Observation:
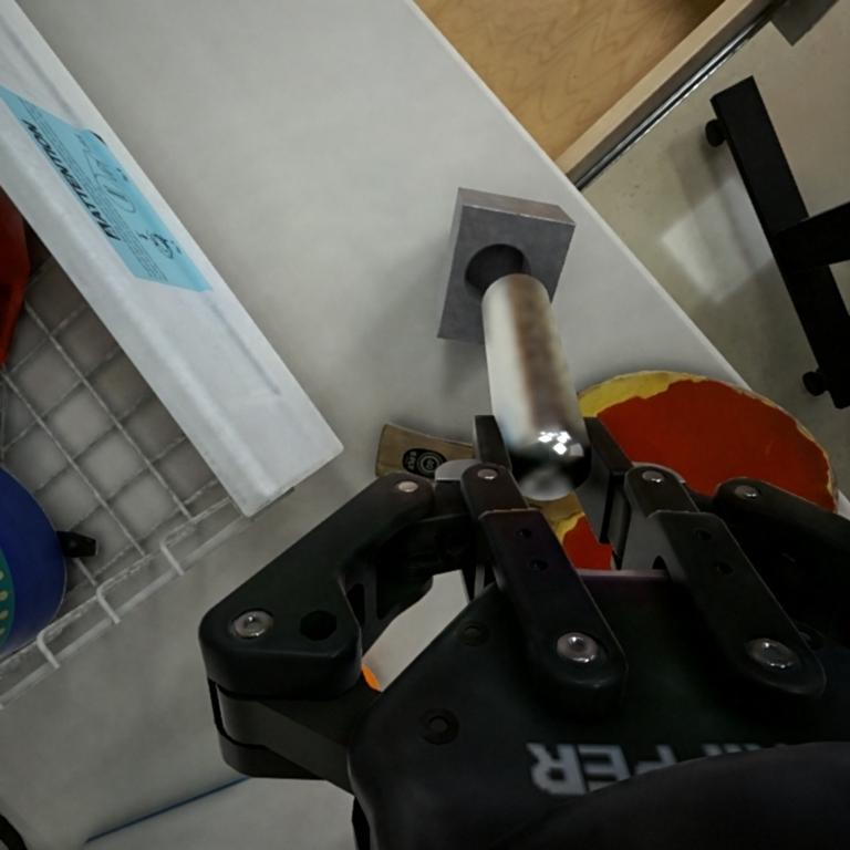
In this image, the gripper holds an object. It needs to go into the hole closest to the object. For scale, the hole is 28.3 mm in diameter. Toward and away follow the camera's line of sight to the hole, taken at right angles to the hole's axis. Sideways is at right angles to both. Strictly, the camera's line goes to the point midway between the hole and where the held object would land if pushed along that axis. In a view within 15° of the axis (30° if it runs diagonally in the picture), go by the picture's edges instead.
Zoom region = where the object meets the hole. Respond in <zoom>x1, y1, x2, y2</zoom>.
<zoom>330, 210, 590, 470</zoom>
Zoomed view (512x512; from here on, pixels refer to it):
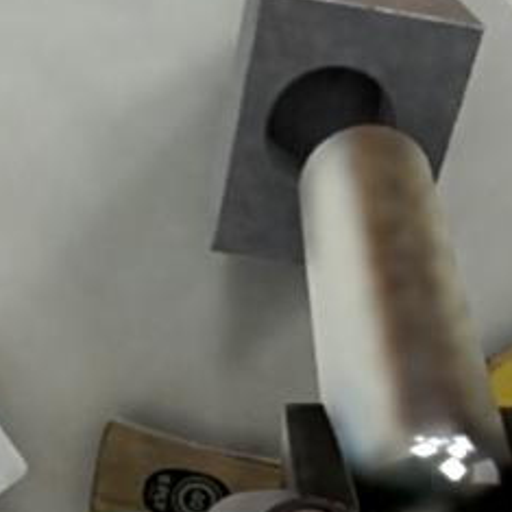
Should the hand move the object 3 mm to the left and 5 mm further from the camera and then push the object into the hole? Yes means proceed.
No. That move goes the wrong way. Tilt the object's tail end 5° to the right and 9° nearer to the camera, pivoting on its leading end. Shift the object 3 mm to the left and 5 mm nearer to the camera. Then push it straight in.
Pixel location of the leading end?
[363, 181]
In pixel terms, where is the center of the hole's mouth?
[330, 133]
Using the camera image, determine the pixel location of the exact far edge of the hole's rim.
[351, 191]
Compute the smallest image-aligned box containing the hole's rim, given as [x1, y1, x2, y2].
[264, 65, 396, 196]
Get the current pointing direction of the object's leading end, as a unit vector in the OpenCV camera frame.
[0.02, -0.68, 0.73]
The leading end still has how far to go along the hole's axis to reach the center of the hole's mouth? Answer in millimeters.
21 mm
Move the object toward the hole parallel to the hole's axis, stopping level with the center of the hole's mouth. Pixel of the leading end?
[350, 147]
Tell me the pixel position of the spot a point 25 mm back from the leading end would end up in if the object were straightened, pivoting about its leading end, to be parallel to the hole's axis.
[382, 230]
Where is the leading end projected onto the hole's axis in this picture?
[341, 166]
